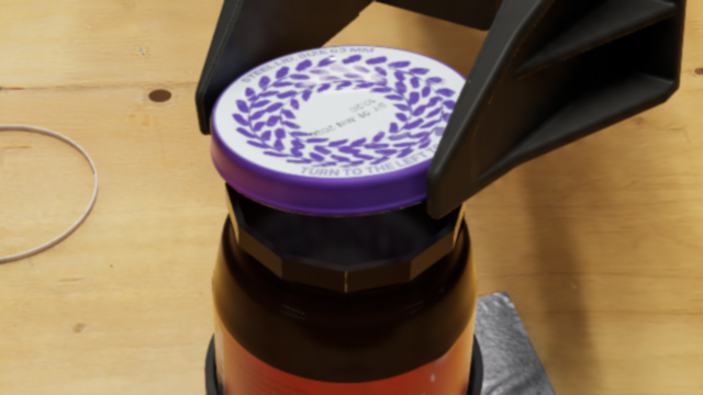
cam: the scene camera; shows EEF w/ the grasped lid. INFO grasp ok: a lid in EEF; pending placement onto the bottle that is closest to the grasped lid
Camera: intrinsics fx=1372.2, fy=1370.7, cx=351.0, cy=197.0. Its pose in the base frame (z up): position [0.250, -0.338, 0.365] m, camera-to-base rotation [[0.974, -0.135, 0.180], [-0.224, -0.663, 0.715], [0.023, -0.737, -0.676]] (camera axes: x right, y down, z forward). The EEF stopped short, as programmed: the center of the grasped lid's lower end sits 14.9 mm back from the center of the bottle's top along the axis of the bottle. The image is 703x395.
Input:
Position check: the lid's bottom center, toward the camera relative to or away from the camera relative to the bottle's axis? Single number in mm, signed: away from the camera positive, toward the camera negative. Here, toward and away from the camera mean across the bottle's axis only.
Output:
0.1

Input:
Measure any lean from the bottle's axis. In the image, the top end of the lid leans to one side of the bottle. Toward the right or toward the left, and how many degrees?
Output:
Toward the left, 4°

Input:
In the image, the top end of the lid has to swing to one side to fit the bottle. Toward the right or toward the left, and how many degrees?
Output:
Toward the right, 4°

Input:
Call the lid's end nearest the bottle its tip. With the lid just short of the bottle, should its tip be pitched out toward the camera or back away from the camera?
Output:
Back away from the camera

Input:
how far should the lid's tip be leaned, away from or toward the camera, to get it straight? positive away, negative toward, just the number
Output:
+9°

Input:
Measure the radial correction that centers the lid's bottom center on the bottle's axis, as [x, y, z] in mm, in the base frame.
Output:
[0.1, -0.1, 0.0]

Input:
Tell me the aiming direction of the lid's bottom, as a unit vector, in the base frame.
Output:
[0.03, -0.16, -0.99]
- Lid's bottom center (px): (347, 139)
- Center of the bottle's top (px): (346, 185)
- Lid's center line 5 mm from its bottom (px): (346, 122)
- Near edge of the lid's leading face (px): (343, 217)
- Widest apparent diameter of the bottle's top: 239 px
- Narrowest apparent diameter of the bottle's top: 159 px
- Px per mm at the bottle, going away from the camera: 2.7
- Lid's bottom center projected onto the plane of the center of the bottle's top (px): (346, 185)
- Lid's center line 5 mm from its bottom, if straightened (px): (347, 124)
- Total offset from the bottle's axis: 0.1 mm
